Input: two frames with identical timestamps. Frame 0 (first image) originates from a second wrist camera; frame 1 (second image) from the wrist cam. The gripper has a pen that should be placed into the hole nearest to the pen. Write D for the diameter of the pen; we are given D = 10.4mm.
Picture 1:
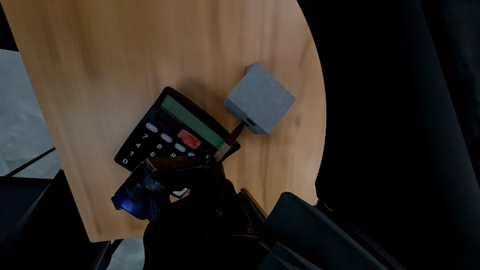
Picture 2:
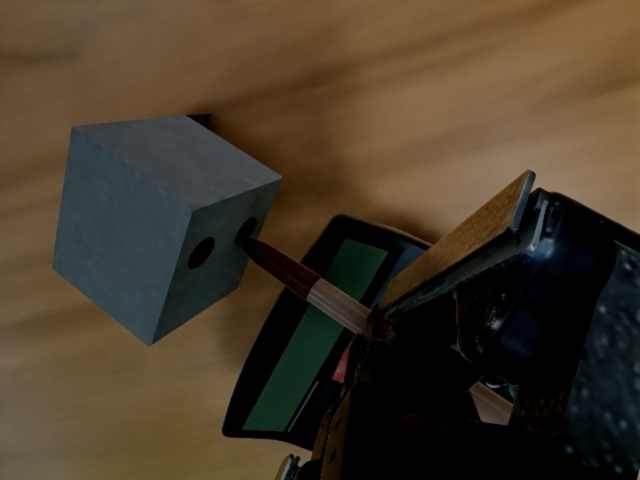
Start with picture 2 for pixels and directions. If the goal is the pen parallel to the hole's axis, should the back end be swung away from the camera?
yes

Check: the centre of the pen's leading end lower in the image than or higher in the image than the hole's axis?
lower

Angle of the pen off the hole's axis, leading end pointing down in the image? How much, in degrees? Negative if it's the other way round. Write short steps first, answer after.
Leading end at (241, 240)
50 mm back along its center line: (350, 313)
If it were straight, that would be at (350, 315)
The difference has a component of 1.5 px up in the image
At about 2.85 px/mm, that's 1.5 / 2.85 = 0.5 mm
Its back end leans asin(0.5 / 50) = 1° that way, so its leading end points down in the image
Answer: 1
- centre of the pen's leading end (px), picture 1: (243, 122)
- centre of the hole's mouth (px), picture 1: (245, 123)
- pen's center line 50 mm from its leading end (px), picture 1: (219, 154)
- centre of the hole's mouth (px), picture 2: (245, 231)
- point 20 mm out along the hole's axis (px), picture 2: (287, 259)
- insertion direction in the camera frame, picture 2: [-0.81, -0.54, 0.22]
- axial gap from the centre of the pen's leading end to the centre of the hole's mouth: 0.8 mm
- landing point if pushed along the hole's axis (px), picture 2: (239, 238)
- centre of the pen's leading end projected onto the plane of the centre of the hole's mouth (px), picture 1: (244, 122)

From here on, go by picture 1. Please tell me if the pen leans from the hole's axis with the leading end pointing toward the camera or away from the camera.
away

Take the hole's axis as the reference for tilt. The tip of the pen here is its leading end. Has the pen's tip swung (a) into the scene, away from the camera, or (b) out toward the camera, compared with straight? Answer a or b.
a
